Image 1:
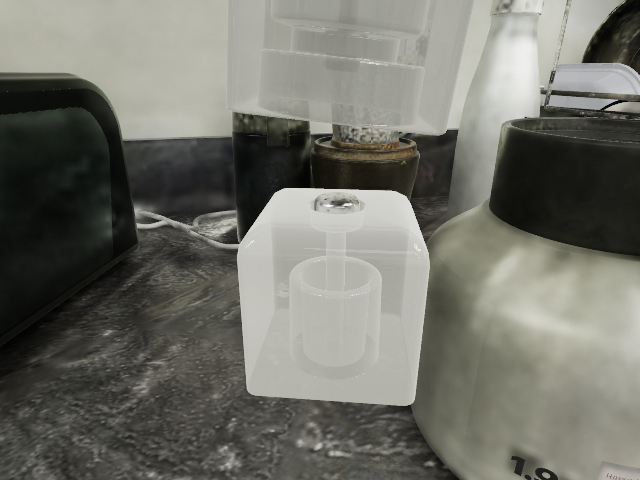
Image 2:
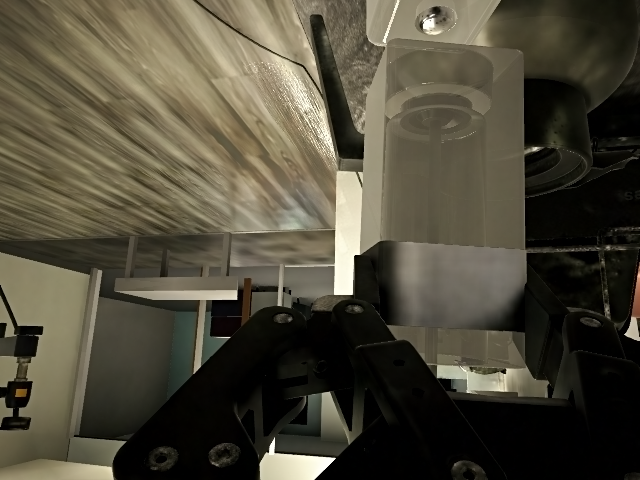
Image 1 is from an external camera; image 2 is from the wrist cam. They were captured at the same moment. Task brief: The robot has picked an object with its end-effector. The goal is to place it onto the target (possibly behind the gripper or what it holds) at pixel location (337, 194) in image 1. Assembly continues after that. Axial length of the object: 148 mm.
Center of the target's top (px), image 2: (435, 27)
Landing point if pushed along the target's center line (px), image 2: (434, 26)
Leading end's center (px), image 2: (436, 76)
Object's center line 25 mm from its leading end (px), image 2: (435, 139)
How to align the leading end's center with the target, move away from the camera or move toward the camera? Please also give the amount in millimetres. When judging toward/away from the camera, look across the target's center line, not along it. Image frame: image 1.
Away, 0.7 mm
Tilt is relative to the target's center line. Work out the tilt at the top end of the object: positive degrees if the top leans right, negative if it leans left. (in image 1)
+6°
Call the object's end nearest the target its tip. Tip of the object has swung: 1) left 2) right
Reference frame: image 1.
1
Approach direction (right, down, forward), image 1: [0.00, 0.93, 0.38]
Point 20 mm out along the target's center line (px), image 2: (437, 72)
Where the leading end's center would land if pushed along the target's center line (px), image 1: (335, 195)
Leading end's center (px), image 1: (336, 111)
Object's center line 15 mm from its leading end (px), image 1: (344, 48)
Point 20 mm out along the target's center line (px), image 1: (338, 120)
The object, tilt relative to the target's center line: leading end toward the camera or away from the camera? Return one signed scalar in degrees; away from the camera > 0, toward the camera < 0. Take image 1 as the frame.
1
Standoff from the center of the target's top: 22.2 mm
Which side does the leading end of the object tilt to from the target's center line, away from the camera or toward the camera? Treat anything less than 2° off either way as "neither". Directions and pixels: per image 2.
Toward
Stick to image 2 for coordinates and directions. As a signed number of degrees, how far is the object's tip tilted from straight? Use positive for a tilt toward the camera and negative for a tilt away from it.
+5°
